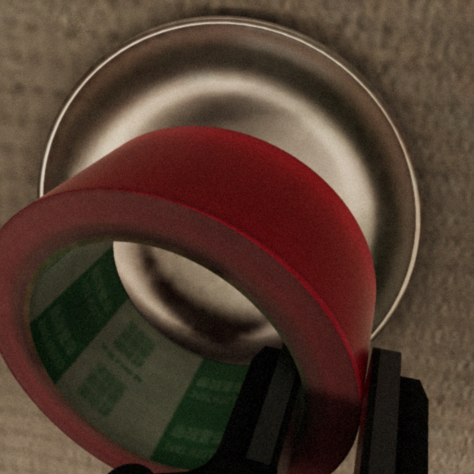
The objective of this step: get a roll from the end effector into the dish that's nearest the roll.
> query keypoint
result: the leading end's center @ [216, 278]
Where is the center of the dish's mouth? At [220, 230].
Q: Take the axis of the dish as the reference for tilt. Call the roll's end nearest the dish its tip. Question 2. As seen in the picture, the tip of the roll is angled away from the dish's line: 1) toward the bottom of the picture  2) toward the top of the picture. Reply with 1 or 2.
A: 2
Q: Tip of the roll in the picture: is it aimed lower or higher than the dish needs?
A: higher
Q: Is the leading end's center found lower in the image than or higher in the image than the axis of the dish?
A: lower
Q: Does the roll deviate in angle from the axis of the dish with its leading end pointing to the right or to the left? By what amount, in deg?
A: 8.8 degrees right
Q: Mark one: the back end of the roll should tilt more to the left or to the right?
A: right
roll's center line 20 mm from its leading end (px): [192, 316]
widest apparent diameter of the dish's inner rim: 378 px
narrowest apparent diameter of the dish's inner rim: 356 px
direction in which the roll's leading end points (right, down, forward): [0.28, -0.50, 0.82]
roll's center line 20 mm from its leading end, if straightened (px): [201, 303]
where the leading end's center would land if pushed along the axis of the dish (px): [227, 259]
